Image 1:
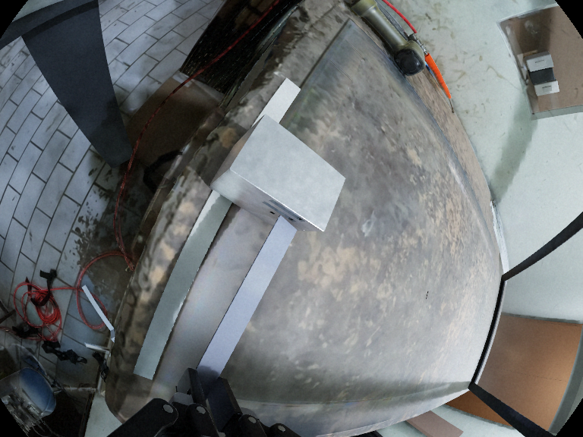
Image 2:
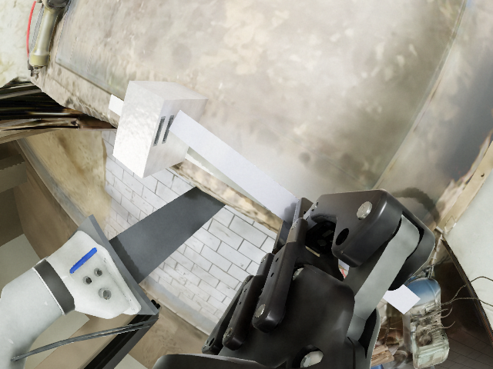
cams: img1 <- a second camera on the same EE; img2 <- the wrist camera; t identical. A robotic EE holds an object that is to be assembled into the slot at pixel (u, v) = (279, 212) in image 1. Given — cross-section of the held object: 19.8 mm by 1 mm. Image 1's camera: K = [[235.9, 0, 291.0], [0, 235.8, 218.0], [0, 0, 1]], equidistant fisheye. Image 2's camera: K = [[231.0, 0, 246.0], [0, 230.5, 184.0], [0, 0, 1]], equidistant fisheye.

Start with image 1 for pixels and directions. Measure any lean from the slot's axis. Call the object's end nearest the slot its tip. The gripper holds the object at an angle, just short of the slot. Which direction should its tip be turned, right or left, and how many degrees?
Left, 3 degrees
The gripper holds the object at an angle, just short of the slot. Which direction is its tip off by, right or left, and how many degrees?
Right, 3 degrees
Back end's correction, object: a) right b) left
a
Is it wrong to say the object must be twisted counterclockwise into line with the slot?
No
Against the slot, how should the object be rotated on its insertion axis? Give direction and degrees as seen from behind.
Anticlockwise 12°
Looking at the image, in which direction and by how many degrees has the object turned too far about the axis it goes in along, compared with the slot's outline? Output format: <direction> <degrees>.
clockwise 12
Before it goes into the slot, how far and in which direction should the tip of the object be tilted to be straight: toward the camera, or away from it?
5° toward the camera
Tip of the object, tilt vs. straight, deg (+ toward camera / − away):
-5°
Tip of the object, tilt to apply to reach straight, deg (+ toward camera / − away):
5°
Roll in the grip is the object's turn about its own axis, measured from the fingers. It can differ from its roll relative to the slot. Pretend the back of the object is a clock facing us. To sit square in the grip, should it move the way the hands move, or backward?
It should move backward, 11°.
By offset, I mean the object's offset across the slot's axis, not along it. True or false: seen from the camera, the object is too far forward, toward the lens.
False
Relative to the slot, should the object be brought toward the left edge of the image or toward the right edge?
It should be brought toward the left edge.
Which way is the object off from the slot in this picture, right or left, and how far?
Right, 9.1 mm
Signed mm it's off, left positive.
-9.1 mm
